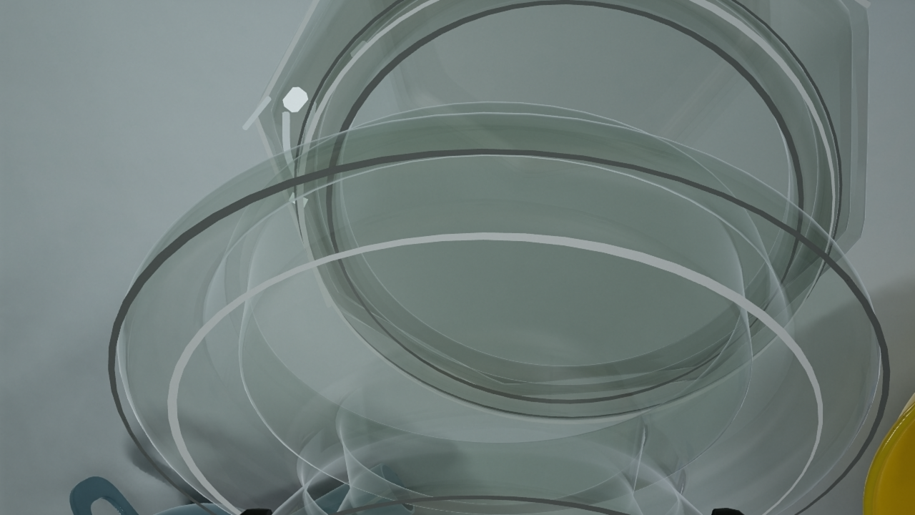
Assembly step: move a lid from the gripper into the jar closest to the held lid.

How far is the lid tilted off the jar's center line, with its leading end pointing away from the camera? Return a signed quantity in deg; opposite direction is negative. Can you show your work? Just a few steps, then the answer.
If it were straight, the lid would be seen about 38° from end-on
It's seen about 50° from end-on
Its tail end leans 50 - 38 = 12° further from the camera, so its leading end points nearer to the camera
Answer: -12
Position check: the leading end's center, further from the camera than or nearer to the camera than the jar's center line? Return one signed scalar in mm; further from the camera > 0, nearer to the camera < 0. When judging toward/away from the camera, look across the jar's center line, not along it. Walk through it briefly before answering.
Leading end at [493, 308], jar at [559, 232]
Gap along the axis ≈ 31.3 mm
Pushed straight in, it lands at [507, 198]
Its miss has a component of 29.4 px nearer to the camera
Scale that way ≈ 4.87 px/mm
Offset = 29.4 / 4.87 = 6.0 mm
Answer: -6.0
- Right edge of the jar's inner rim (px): [798, 251]
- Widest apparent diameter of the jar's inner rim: 467 px
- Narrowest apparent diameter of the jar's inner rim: 394 px
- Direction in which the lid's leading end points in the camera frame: [0.04, -0.73, 0.68]
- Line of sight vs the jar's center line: 33 degrees
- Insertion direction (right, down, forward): [0.11, -0.56, 0.82]
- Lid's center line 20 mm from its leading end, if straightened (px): [481, 404]
